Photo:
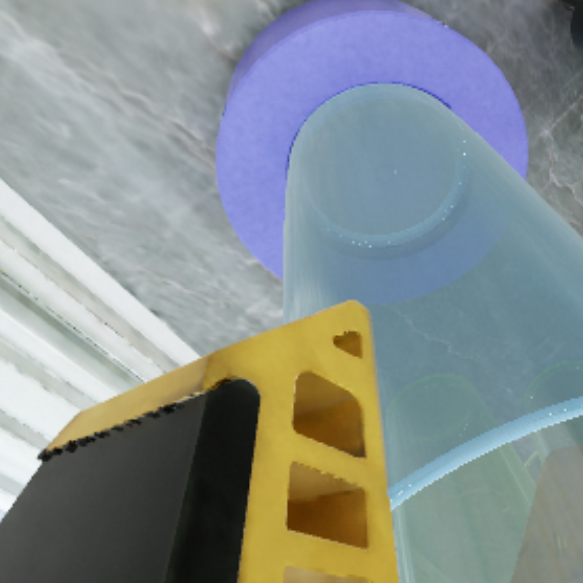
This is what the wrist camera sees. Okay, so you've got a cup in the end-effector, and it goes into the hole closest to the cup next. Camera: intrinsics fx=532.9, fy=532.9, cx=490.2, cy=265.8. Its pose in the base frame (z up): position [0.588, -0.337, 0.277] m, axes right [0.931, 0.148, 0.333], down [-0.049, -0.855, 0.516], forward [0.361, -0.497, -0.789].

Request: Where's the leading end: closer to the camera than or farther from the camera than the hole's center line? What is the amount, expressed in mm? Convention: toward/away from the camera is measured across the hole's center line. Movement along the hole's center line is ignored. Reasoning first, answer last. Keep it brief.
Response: Leading end at [383, 170], hole at [387, 179]
Gap along the axis ≈ 3.6 mm
Pushed straight in, it lands at [381, 166]
Its miss has a component of 13.6 px closer to the camera
Scale that way ≈ 2.56 px/mm
Offset = 13.6 / 2.56 = 5.3 mm
Answer: closer, 5.3 mm
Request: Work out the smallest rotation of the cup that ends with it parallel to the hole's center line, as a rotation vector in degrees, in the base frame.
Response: [-6, -2, 0]
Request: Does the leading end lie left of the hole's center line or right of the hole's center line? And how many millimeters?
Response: 0.0 mm
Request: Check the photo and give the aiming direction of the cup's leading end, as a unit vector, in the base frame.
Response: [-0.03, 0.10, -0.99]
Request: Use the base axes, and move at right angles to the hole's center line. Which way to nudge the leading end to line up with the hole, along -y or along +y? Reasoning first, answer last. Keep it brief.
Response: Move right ≈ 0.0 mm, along [0.90, 0.44, 0.00]
Move farther from the camera ≈ 5.3 mm, along [0.44, -0.90, 0.00]
y: 0.0 × 0.44 + 5.3 × -0.9 = -4.8 mm
Answer: -y
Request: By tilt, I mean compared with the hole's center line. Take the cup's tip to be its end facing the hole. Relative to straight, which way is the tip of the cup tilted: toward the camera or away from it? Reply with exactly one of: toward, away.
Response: toward
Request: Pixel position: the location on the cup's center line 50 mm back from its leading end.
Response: [417, 250]
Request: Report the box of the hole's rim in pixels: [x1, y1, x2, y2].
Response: [285, 82, 477, 260]
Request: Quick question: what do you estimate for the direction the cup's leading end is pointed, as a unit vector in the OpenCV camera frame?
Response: [-0.34, -0.60, 0.72]
